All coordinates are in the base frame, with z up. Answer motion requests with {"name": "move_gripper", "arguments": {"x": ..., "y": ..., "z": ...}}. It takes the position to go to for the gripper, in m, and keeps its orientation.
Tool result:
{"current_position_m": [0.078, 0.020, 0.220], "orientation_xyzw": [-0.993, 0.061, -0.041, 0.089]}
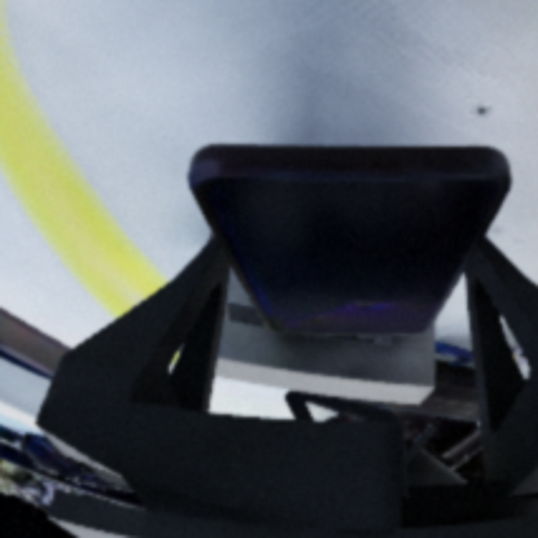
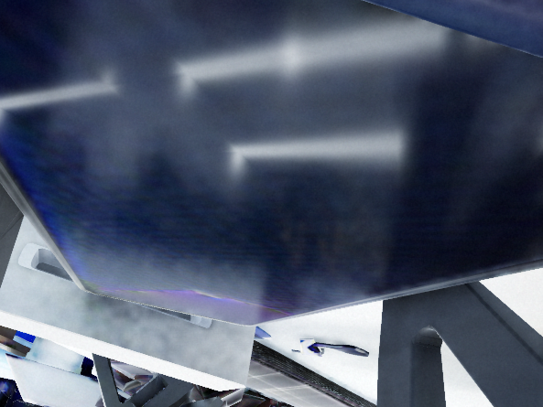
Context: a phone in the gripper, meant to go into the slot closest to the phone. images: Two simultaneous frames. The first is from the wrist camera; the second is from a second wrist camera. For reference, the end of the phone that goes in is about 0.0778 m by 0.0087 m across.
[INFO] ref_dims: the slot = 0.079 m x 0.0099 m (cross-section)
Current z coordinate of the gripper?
0.220 m
